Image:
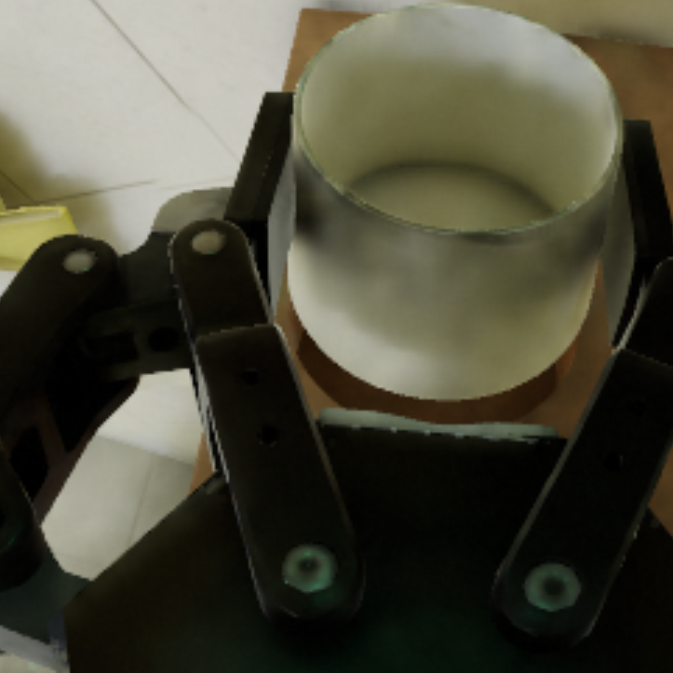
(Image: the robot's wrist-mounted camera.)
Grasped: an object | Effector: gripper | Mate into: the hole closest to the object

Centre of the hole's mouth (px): (434, 311)
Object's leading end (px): (439, 275)
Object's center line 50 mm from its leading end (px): (454, 123)
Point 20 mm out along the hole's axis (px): (440, 265)
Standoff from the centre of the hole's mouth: 25.4 mm
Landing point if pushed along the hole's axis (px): (431, 332)

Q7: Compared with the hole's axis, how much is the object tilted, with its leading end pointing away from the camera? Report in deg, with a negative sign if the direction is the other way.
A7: 1.2

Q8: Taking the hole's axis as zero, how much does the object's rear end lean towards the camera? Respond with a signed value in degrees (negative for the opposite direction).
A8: 1.2

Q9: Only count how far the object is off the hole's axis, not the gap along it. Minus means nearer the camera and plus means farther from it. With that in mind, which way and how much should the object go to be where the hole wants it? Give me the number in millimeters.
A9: +5.6 mm
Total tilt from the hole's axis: 1.4°
